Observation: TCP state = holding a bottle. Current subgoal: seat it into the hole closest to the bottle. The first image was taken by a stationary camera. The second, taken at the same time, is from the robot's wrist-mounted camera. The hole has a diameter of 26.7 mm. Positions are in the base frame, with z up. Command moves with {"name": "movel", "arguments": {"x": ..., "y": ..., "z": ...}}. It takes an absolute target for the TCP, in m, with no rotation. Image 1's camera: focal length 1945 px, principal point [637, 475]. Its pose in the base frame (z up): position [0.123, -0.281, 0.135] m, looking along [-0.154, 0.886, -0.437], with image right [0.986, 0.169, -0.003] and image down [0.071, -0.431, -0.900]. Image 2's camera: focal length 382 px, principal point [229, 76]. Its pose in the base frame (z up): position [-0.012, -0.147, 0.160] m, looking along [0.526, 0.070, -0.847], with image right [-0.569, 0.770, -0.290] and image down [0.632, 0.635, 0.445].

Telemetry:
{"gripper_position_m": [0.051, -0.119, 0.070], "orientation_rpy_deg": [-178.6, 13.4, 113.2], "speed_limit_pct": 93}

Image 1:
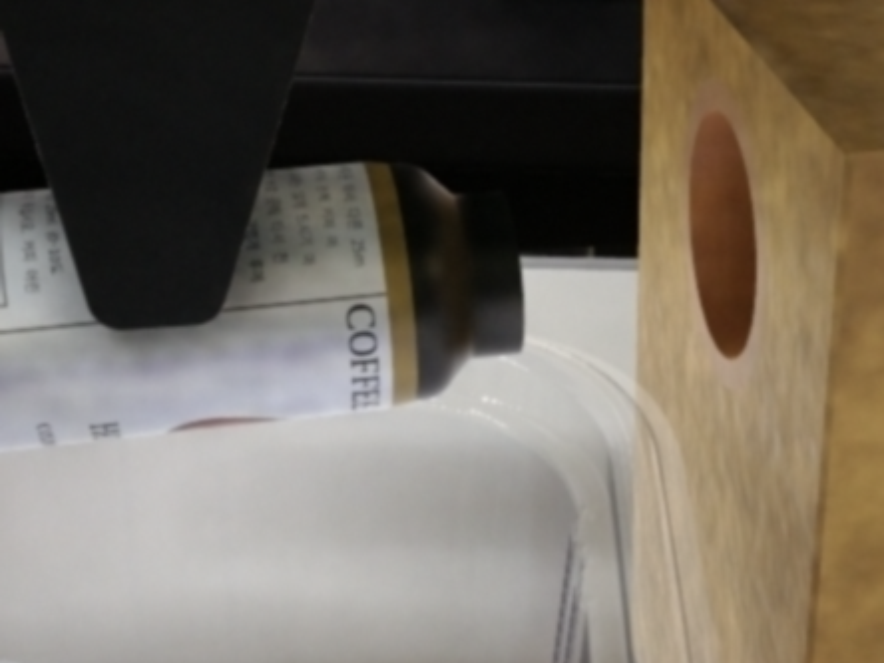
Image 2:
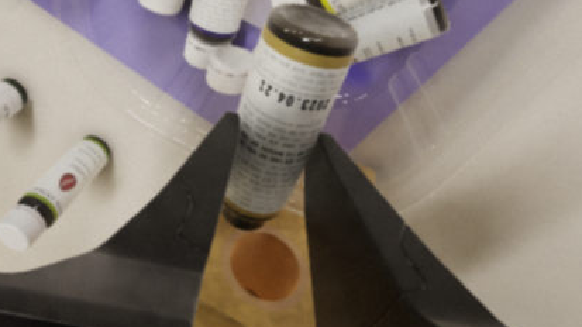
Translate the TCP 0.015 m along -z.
{"name": "movel", "arguments": {"x": 0.051, "y": -0.119, "z": 0.055}}
